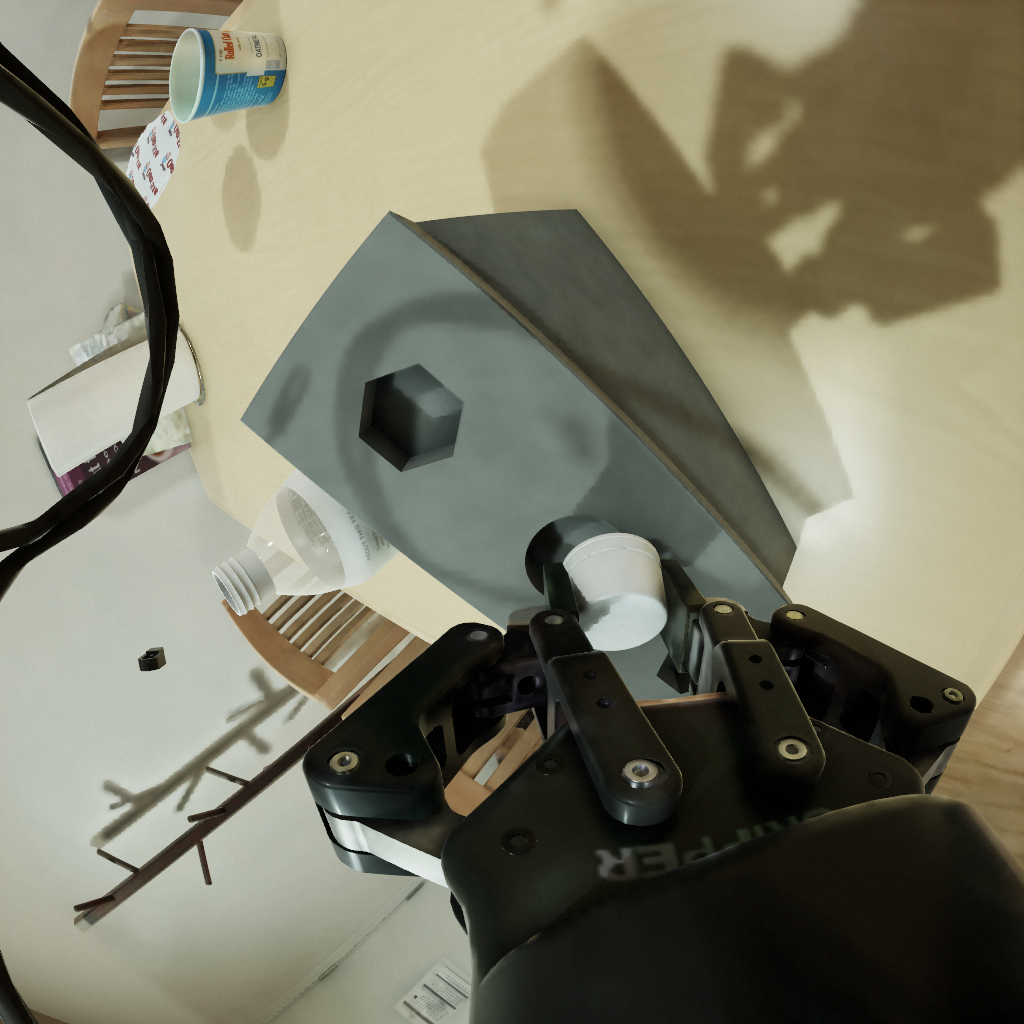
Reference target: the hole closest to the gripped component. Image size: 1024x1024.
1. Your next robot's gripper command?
Tilt the gripped component's tail end 15.2° toward the camera, pivoting on its leading end. Move the gripped component 0.0106 m left. Then slide it straight in.

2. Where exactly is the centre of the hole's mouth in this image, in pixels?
(577, 561)

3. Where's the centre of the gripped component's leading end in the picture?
(610, 568)

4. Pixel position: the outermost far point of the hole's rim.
(586, 602)

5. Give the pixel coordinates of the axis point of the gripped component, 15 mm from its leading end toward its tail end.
(617, 603)

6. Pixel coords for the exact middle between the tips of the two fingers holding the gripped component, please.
(608, 587)

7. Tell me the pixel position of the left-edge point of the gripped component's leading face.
(561, 577)

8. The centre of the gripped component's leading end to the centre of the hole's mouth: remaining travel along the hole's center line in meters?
0.0099 m

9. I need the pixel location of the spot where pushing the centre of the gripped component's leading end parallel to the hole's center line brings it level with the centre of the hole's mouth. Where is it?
(606, 553)
